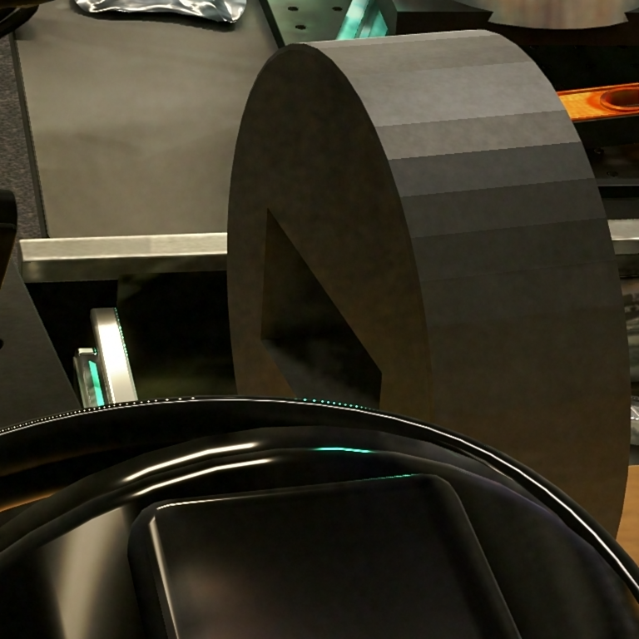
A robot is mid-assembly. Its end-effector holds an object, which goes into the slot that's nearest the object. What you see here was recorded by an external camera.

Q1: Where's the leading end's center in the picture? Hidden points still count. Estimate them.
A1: (60, 395)
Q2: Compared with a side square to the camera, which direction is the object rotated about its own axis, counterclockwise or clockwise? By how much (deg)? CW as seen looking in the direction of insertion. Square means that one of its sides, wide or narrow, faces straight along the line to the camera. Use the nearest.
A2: Clockwise, 33 deg
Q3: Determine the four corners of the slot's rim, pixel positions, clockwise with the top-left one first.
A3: (267, 207), (382, 370), (370, 514), (260, 339)
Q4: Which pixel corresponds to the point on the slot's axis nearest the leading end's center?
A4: (63, 384)
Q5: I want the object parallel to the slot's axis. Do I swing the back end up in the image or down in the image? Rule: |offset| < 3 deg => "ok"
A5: Up
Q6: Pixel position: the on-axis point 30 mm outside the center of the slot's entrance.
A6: (188, 369)
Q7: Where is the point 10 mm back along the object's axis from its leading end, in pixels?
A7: (16, 407)
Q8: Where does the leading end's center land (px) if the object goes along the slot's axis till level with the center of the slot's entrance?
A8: (310, 365)
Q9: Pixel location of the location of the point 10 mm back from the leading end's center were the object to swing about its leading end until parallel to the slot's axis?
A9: (15, 401)
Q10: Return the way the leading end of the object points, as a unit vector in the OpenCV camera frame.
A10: [0.94, -0.25, 0.24]
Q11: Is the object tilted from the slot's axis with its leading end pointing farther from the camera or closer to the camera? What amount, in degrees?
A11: Closer, 4 deg
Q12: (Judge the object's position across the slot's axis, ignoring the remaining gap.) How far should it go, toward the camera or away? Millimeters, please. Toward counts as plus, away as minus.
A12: +5.3 mm
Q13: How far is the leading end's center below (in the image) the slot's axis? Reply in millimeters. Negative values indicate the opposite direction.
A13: 2.4
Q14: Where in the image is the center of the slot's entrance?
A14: (316, 353)
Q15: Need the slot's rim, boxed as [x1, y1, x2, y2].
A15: [260, 207, 382, 514]
